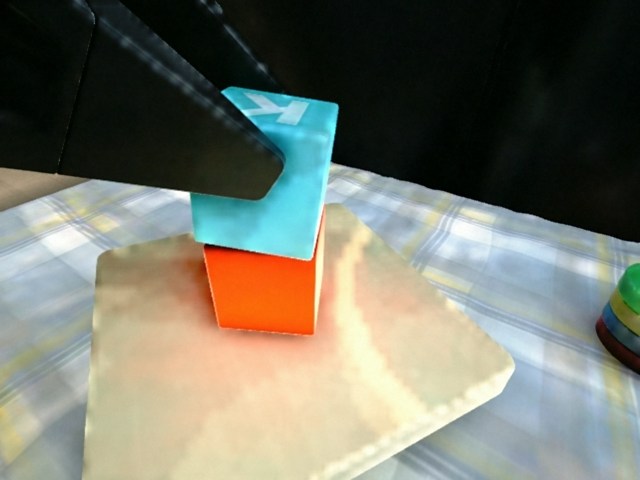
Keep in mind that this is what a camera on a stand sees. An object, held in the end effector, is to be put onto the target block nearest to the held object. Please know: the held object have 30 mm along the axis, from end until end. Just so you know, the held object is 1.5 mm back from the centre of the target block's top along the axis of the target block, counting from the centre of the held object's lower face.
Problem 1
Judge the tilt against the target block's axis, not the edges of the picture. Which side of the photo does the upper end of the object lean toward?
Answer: The right.
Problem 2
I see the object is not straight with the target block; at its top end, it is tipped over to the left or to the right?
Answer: It is tipped to the right.
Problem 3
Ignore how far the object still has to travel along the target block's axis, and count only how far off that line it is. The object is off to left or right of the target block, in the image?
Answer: Left
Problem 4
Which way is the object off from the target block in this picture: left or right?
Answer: left
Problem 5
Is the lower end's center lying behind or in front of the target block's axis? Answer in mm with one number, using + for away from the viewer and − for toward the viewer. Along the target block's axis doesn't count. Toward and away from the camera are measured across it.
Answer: -2.6
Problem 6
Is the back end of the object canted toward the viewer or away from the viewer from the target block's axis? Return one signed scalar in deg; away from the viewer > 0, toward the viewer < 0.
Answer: -2
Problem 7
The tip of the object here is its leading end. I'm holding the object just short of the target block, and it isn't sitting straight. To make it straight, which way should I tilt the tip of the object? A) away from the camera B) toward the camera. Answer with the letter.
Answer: B
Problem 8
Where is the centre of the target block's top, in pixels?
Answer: (270, 221)
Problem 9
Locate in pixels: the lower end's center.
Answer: (266, 221)
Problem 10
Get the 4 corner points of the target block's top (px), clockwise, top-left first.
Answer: (234, 194), (325, 200), (317, 255), (200, 247)
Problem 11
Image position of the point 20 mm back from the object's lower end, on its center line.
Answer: (269, 152)
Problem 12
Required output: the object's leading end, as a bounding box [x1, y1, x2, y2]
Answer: [192, 189, 323, 262]
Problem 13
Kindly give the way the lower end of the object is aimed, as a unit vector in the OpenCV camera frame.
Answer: [-0.13, 0.81, 0.57]
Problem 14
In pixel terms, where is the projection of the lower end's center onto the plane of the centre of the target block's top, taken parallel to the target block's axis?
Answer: (266, 226)
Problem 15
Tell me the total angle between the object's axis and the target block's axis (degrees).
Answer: 6
